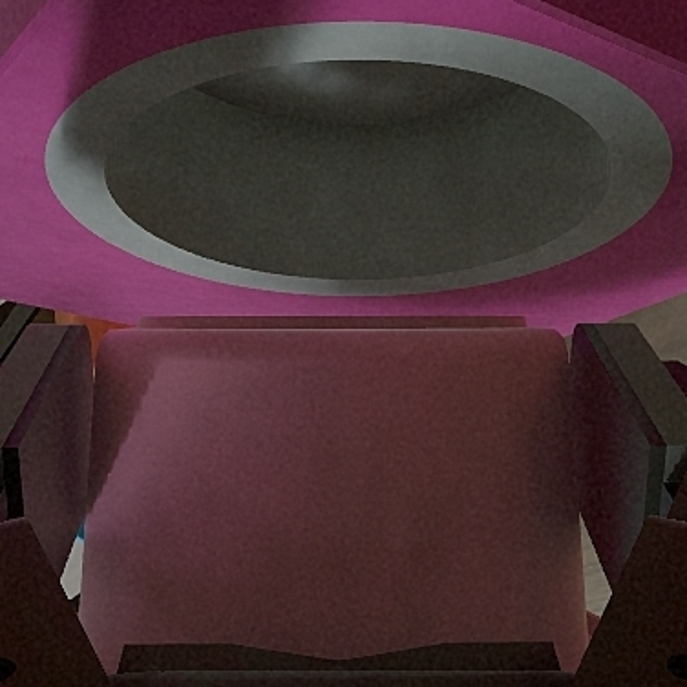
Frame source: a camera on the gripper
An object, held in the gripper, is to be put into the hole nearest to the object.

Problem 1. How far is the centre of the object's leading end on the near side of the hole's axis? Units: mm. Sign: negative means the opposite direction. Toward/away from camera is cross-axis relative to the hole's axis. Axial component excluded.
-5.4

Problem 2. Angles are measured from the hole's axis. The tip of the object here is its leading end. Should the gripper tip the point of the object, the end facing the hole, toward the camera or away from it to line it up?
Away from it

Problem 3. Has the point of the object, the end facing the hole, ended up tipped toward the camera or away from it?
Toward the camera

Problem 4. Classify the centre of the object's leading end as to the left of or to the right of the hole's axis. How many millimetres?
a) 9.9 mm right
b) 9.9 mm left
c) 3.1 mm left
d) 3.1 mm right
c
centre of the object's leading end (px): (332, 316)
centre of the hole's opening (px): (357, 190)
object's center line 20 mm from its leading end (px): (332, 475)
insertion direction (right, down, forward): [0.00, -0.94, 0.35]
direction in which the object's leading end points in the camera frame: [0.00, -1.00, 0.03]
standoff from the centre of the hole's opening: 14.9 mm
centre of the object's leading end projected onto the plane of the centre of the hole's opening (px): (333, 208)
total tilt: 19.2°
